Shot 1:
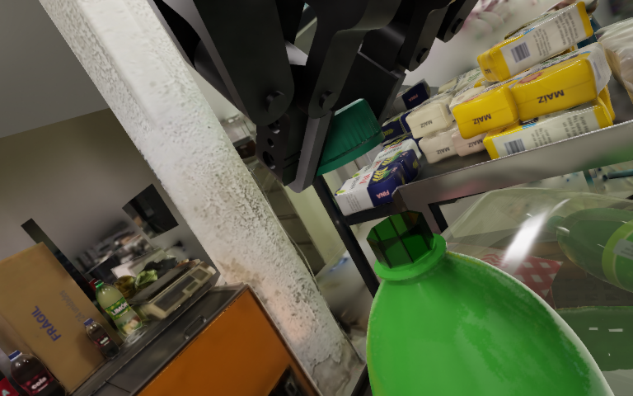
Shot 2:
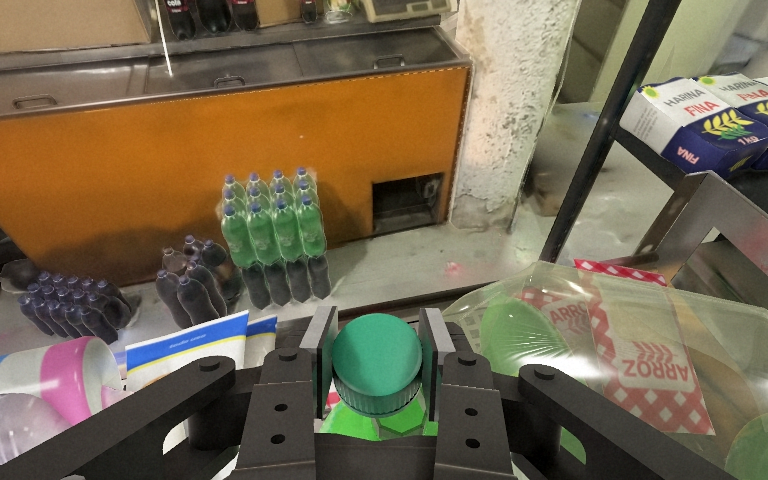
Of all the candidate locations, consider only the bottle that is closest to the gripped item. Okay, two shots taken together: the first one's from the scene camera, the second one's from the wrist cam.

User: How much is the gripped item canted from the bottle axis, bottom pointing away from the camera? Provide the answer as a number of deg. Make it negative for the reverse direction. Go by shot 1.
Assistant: 1

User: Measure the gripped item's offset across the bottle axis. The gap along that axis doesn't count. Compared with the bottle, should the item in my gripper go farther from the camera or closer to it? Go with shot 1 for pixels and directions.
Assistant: It should go farther from the camera.

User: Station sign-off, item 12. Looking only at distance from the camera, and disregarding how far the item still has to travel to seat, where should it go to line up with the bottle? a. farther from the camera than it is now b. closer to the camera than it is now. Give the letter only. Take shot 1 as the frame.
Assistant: a

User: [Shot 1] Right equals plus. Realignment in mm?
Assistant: 4 mm

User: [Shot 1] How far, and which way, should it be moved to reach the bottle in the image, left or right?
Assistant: 4 mm right
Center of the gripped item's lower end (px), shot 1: [346, 156]
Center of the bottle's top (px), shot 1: [393, 225]
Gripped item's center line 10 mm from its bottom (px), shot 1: [334, 132]
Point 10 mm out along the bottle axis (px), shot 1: [383, 206]
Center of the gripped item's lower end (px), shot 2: [377, 373]
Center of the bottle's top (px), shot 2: [400, 404]
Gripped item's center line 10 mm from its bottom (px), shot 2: [377, 359]
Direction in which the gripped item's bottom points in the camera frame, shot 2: [0.01, 0.68, 0.73]
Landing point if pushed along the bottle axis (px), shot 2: [378, 415]
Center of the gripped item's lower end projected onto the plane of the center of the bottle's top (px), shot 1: [389, 237]
